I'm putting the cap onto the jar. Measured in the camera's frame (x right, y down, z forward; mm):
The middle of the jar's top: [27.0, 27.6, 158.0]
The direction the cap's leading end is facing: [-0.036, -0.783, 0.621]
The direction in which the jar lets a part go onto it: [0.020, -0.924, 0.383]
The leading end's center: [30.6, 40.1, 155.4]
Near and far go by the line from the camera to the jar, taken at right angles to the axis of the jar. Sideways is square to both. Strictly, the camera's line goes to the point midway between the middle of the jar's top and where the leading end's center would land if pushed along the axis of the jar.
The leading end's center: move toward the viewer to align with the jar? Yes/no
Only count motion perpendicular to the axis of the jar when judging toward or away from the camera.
Yes

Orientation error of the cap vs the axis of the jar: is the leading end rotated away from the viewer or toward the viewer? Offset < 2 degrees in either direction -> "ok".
Away

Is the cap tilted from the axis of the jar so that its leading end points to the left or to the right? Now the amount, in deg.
Left, 6 degrees

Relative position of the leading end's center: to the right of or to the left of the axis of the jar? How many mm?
Right, 3.4 mm
